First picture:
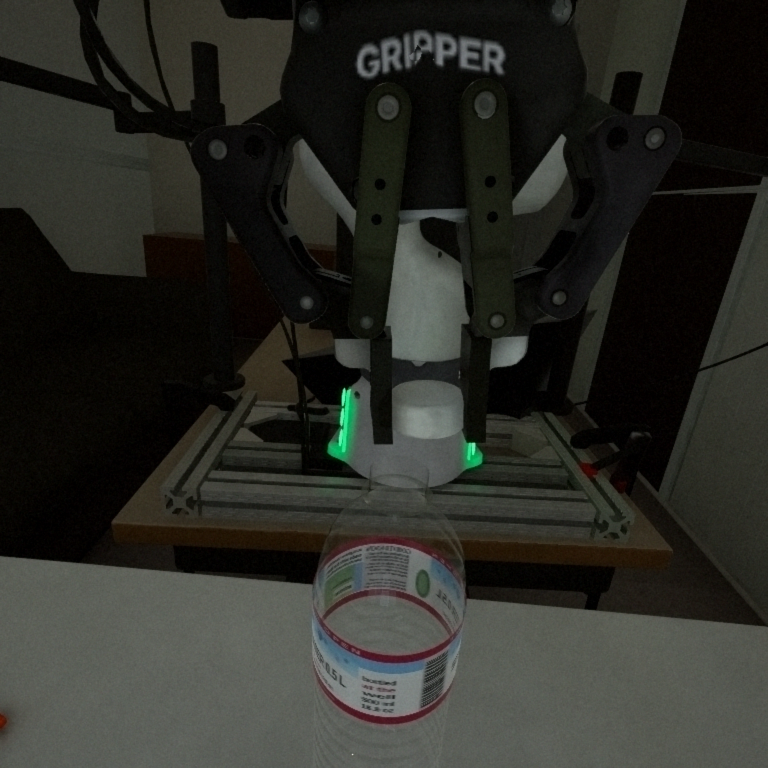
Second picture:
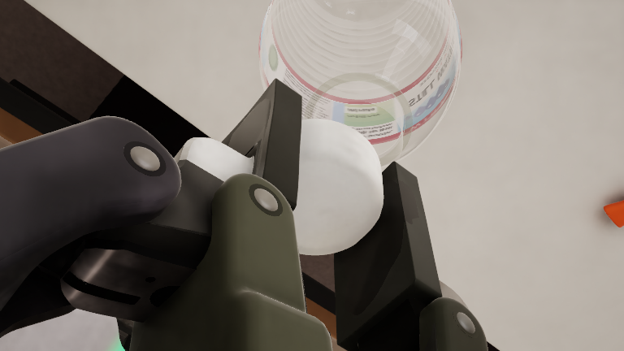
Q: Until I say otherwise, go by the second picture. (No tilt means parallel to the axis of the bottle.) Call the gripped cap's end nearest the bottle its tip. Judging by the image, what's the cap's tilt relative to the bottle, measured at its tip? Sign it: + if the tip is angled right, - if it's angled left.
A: -5°

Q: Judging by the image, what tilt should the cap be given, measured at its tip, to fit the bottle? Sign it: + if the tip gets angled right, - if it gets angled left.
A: 5°

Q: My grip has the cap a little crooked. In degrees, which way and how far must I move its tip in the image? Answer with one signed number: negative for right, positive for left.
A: -5°

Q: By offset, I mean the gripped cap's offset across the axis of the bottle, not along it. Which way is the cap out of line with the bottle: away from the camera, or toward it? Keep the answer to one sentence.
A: It is out of line toward the camera.

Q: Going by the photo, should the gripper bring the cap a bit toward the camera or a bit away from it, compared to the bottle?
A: A bit away from the camera, 1.7 mm.

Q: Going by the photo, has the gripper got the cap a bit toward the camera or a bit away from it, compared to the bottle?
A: A bit toward the camera, 1.7 mm.

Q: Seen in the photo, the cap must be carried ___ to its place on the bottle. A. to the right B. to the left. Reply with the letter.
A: A

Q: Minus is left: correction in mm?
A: 8.5 mm

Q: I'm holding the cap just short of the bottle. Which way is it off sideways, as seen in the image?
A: Left.

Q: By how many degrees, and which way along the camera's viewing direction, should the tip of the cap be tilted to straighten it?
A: 2° away from the camera

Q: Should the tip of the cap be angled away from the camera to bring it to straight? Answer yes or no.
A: yes

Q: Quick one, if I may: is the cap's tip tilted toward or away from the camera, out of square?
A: Toward
